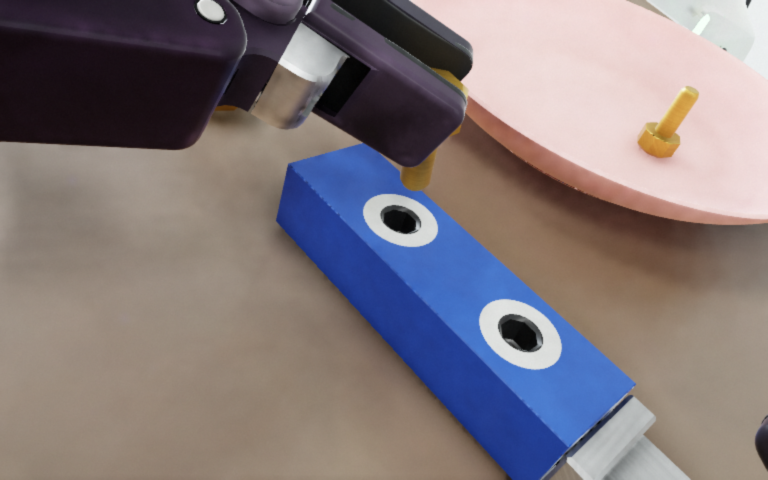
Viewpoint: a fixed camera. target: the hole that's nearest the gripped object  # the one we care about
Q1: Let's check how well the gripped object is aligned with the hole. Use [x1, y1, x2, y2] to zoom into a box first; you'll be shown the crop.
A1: [360, 140, 460, 240]
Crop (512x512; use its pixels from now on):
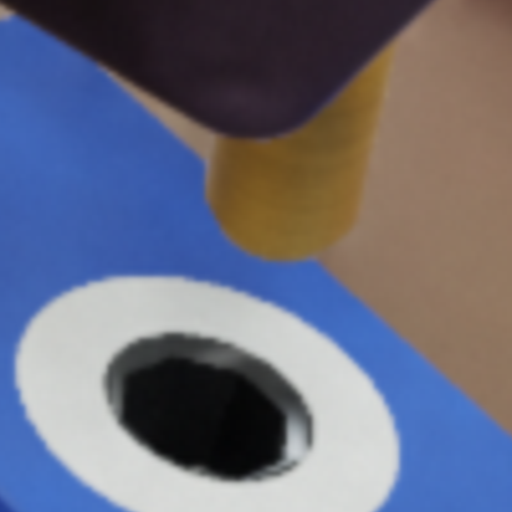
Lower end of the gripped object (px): (277, 220)
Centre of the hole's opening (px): (210, 406)
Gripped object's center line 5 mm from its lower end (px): (291, 149)
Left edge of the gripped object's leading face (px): (206, 200)
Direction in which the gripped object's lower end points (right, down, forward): [-0.10, 0.63, 0.77]
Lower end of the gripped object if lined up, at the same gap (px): (279, 225)
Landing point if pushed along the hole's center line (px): (208, 401)
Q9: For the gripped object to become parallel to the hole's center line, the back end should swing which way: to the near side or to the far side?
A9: Far side
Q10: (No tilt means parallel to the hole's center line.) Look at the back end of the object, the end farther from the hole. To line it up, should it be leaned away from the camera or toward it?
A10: Away
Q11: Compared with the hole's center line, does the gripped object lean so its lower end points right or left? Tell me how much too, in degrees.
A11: Right, 7 degrees
